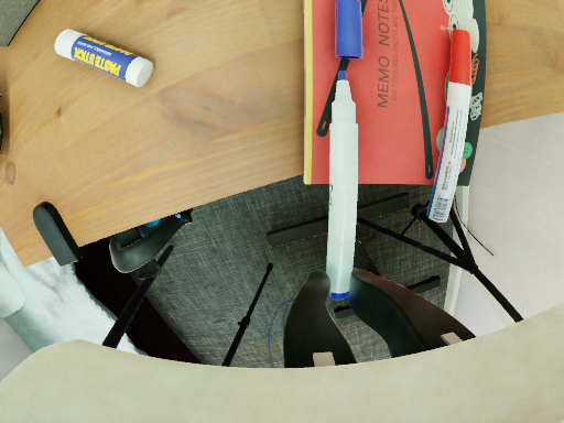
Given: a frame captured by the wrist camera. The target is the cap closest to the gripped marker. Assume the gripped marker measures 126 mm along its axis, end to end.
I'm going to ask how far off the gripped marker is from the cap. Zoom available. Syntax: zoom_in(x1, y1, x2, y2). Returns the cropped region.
zoom_in(280, 20, 400, 140)
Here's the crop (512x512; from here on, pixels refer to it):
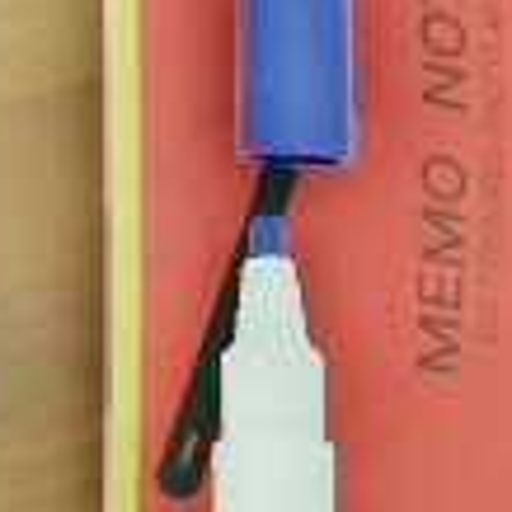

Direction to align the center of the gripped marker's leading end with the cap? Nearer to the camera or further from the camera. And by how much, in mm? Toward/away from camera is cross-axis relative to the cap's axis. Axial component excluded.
Can't tell exactly from this view: probably between 2.0 mm further and 21.0 mm further. I'd look again from closer, or from another side.

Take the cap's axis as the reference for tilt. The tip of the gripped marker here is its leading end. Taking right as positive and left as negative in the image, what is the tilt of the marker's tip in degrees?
-3°

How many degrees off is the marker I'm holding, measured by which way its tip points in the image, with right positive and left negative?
-3°

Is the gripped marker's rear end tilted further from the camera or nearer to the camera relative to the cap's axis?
nearer

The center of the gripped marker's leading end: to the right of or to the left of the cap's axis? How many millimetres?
left, 3.6 mm

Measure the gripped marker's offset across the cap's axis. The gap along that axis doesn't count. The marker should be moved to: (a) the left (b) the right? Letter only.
b

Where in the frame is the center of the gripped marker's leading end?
(266, 219)

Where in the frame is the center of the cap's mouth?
(295, 159)

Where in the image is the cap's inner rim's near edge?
(296, 152)

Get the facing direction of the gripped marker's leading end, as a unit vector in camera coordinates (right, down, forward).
[-0.01, -0.98, -0.20]

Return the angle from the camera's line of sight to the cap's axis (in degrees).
82 degrees

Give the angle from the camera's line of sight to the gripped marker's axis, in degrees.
71 degrees

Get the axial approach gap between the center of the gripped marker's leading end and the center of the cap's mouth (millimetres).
9.2 mm

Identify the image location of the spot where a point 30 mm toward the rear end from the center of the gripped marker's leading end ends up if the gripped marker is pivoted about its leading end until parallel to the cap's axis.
(260, 452)

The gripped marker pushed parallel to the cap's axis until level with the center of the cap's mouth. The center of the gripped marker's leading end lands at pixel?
(266, 148)

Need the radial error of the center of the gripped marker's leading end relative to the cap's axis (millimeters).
9.1 mm
